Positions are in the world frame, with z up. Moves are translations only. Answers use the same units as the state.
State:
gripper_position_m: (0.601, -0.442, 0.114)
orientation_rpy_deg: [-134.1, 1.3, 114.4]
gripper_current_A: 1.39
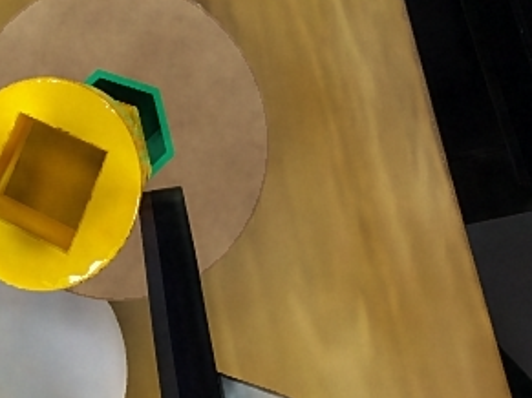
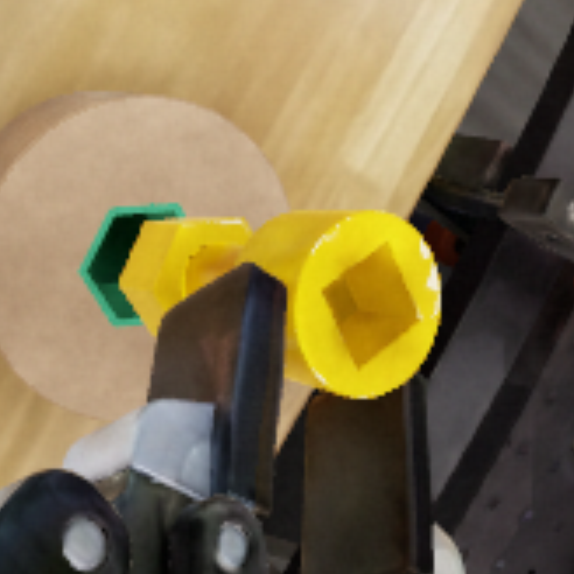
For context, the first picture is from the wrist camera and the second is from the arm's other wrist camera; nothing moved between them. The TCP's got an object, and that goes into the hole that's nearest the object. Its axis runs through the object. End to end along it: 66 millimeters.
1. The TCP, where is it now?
(0.601, -0.442, 0.114)
